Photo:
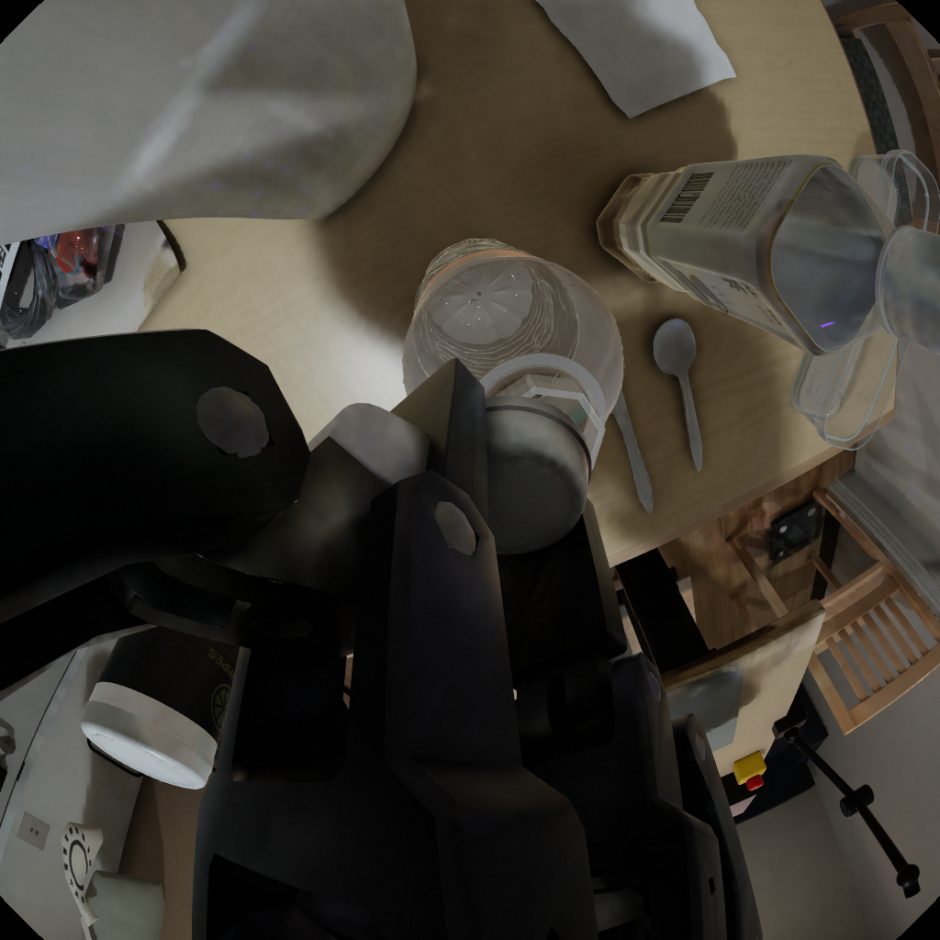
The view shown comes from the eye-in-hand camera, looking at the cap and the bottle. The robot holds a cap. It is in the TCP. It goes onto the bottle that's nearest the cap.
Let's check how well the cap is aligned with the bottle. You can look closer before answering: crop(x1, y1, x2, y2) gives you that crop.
crop(310, 250, 700, 640)
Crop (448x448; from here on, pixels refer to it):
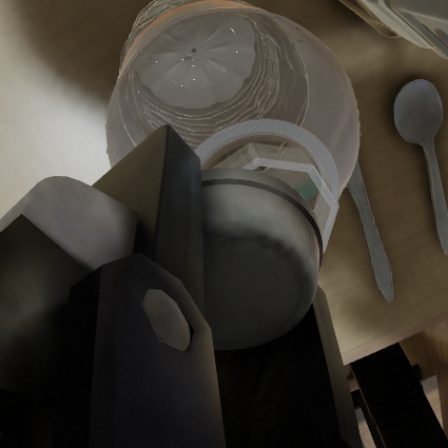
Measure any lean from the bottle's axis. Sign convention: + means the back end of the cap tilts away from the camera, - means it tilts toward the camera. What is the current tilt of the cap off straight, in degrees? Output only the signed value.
+5
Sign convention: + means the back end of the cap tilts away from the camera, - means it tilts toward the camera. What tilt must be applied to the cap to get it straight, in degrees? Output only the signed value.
-5
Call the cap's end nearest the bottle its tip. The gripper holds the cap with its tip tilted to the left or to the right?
The tip is tilted to the right.
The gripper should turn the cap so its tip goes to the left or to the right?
So the tip goes to the left.
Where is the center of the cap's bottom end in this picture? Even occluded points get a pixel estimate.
(227,246)
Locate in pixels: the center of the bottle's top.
(270,223)
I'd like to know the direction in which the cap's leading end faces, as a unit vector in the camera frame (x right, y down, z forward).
[0.08, -0.64, 0.76]
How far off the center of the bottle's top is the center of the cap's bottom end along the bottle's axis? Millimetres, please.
5 mm
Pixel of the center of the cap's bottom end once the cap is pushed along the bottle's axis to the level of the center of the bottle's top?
(223,231)
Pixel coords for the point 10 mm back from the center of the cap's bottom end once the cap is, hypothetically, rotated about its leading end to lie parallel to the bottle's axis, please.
(235,282)
